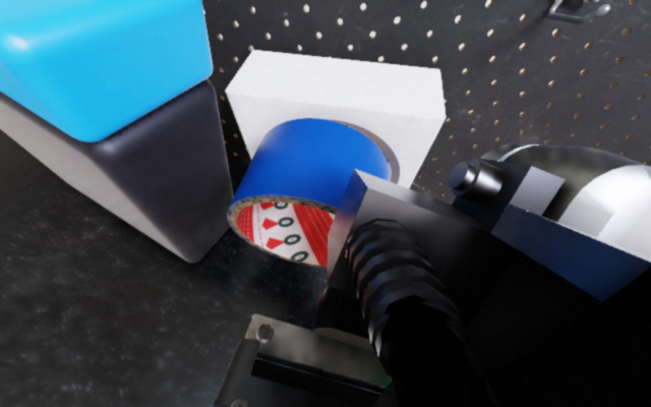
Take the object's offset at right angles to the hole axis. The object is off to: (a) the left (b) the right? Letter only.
a
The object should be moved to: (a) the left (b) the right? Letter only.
b
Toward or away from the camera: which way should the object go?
Away from the camera
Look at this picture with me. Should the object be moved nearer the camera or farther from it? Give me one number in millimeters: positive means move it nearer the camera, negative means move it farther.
-19 mm
